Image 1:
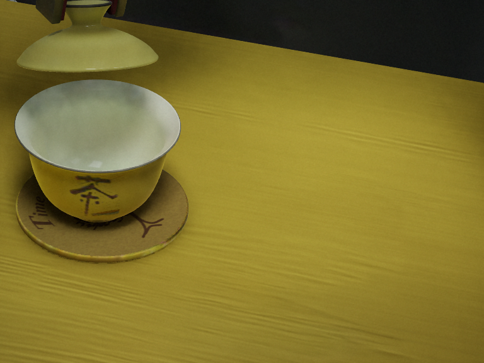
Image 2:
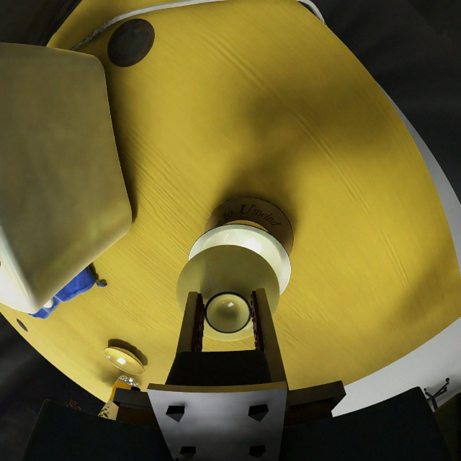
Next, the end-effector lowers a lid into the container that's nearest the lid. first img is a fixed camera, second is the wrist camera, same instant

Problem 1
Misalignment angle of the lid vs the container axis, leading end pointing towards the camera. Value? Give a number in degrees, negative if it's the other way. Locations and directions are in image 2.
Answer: -23
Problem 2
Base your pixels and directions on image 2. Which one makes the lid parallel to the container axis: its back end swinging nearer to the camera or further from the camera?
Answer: further
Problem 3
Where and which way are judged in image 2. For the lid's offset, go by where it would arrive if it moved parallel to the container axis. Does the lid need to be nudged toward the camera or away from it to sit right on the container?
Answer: Away from it
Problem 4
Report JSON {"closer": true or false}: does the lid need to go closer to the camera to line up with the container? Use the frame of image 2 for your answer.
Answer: {"closer": false}
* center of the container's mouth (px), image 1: (98, 123)
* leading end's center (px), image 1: (88, 61)
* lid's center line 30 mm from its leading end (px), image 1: (85, 4)
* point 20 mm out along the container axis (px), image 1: (98, 92)
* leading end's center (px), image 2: (227, 295)
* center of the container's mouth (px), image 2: (238, 272)
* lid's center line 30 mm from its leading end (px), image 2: (227, 313)
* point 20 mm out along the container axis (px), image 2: (235, 286)
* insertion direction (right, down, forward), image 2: [0.14, -0.43, 0.89]
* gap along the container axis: 37.7 mm
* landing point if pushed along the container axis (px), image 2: (234, 266)
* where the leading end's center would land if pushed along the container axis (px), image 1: (87, 120)
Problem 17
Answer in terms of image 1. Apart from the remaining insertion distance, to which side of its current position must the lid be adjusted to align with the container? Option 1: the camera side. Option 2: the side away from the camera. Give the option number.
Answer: 1
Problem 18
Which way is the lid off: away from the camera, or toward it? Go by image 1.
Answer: away
